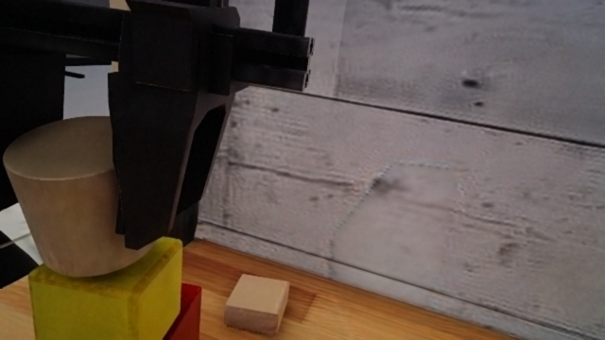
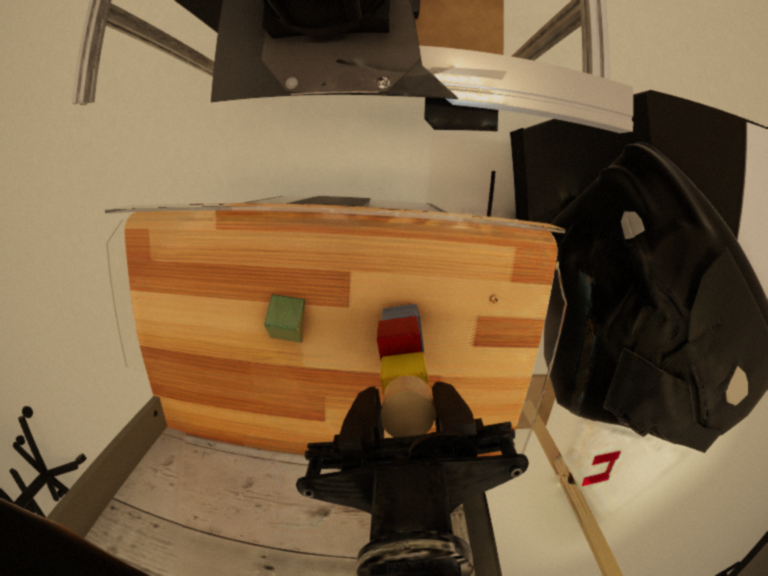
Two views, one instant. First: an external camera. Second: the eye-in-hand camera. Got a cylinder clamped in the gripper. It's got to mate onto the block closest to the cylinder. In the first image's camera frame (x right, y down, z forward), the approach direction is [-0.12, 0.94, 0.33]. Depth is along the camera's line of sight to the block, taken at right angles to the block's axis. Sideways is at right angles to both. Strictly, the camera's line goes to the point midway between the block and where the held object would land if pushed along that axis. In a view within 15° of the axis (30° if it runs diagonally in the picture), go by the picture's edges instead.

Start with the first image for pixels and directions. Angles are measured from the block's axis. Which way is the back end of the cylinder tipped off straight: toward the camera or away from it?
The back end is tipped toward the camera.
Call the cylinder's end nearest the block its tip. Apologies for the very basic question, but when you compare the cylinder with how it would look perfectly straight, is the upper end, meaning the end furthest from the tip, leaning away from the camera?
No
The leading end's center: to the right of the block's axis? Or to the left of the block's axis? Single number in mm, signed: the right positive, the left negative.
-2.1
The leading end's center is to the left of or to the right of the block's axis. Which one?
Left
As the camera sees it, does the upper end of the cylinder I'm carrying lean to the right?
No
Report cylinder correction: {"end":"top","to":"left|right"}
{"end":"top","to":"right"}
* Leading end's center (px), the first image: (103, 235)
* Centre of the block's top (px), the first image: (113, 252)
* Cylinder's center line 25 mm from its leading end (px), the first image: (83, 157)
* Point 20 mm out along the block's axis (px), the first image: (109, 187)
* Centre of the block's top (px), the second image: (406, 395)
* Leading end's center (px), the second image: (407, 397)
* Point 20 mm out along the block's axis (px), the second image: (408, 414)
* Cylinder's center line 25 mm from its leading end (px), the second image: (407, 413)
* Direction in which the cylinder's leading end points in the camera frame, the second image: [0.06, -0.06, 1.00]
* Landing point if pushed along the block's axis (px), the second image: (407, 391)
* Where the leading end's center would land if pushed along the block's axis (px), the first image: (104, 257)
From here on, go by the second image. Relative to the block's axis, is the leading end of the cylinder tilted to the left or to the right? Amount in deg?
Right, 1.6°
